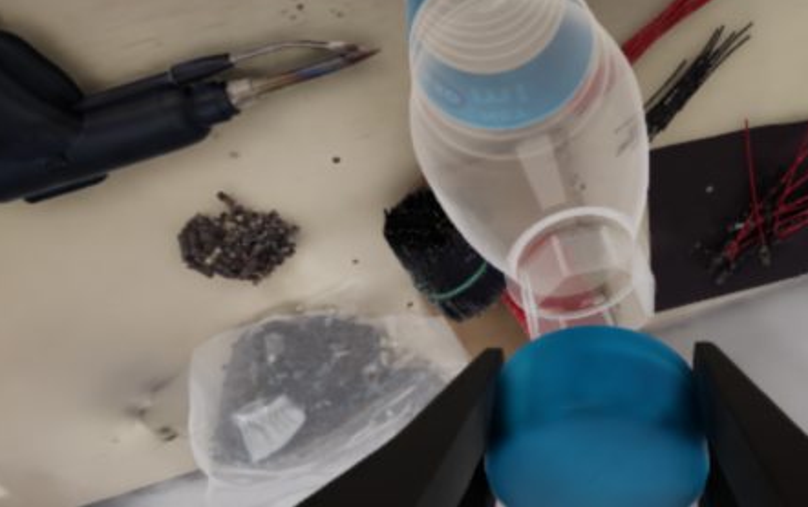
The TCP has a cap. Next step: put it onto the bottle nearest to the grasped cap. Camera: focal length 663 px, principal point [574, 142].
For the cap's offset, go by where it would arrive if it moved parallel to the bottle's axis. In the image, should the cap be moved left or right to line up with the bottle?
Right
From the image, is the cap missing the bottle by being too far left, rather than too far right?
Yes
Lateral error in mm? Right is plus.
-4 mm
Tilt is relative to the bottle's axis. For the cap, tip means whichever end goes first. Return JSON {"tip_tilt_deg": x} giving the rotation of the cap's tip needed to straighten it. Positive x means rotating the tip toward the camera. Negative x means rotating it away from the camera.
{"tip_tilt_deg": 8}
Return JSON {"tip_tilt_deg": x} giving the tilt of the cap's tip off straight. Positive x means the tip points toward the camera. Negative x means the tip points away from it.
{"tip_tilt_deg": -8}
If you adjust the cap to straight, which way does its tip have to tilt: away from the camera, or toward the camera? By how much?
Toward the camera, 8 degrees
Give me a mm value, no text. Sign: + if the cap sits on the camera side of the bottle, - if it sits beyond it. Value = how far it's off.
9
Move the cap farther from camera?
Yes
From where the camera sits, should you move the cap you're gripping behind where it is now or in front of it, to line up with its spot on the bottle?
Behind
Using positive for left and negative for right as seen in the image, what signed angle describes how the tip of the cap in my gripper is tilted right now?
-13°
